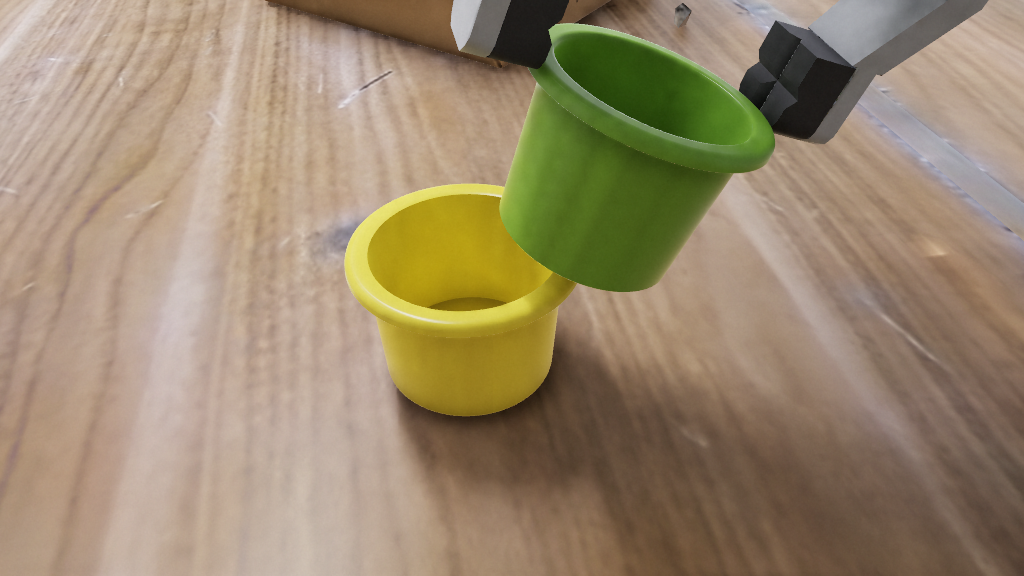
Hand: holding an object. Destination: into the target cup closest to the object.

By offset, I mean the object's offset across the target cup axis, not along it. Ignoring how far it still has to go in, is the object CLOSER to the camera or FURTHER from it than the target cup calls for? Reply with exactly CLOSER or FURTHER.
CLOSER
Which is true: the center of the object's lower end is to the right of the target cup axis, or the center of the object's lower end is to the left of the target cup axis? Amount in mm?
26.8 mm right
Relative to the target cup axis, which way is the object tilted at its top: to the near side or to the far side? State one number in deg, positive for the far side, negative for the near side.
2
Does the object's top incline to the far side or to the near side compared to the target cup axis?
Far side
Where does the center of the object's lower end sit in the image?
x=583, y=233
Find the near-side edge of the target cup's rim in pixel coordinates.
x=457, y=310
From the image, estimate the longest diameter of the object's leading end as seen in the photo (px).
180
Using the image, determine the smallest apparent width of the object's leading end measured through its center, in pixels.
91
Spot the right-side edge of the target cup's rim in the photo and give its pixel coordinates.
x=561, y=245
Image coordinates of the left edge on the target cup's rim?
x=367, y=244
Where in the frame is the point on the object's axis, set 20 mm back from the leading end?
x=620, y=156
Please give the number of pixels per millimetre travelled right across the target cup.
4.3
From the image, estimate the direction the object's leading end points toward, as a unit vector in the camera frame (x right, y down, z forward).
[-0.32, 0.74, 0.59]
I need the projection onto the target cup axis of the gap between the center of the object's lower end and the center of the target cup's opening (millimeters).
7.5
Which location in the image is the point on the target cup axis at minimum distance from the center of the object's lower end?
x=462, y=218
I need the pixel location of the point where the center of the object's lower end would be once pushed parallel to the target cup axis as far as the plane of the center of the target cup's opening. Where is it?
x=581, y=260
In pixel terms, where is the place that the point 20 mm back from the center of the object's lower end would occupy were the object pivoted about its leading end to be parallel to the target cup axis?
x=589, y=153
